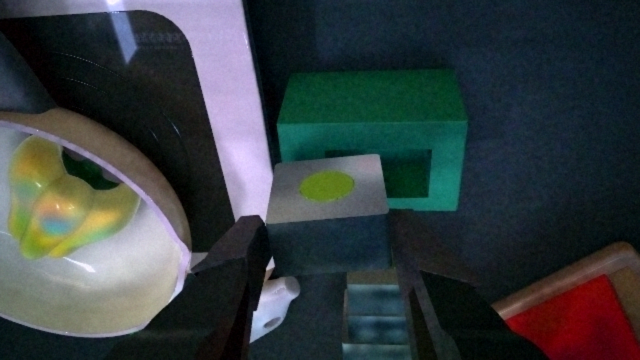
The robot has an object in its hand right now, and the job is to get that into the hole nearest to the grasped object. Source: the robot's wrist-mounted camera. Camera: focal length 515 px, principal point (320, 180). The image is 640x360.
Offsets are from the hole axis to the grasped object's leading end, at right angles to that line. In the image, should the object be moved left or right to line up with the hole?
Right
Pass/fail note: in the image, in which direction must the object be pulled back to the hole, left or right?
Right
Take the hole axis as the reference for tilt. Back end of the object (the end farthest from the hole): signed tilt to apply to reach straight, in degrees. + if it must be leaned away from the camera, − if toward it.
6°
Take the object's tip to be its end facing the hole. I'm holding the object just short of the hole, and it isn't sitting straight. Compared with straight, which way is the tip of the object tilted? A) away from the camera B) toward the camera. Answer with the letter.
A
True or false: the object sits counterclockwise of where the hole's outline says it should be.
True.
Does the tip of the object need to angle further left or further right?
Further right
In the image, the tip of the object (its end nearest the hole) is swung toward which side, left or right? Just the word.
left
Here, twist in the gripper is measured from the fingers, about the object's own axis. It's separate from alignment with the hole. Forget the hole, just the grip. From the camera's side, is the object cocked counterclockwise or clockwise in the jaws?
counterclockwise
